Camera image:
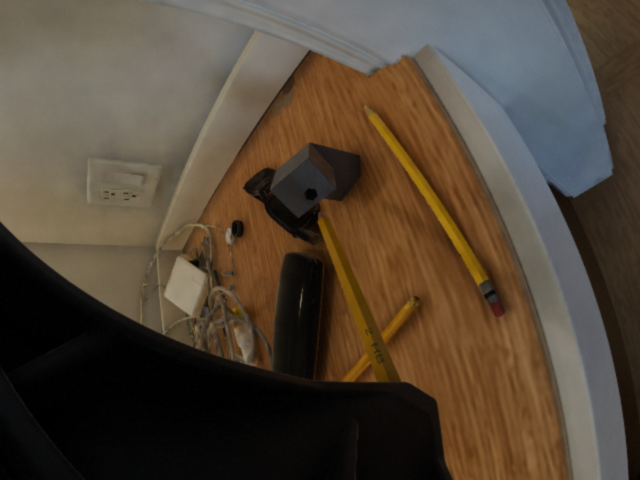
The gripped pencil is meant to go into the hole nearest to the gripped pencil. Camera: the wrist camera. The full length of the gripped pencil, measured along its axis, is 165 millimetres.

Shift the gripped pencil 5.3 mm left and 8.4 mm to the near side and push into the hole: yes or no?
No. Swing the gripped pencil's tail end 9° left and 3° to the far side, pivoting on its leading end. Then make that move, and guide it straight in.
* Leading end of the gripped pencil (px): (319, 212)
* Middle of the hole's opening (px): (310, 194)
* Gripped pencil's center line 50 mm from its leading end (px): (337, 255)
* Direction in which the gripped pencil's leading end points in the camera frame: [-0.17, -0.48, 0.86]
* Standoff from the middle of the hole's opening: 7.2 mm
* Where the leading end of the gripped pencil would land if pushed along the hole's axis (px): (319, 206)
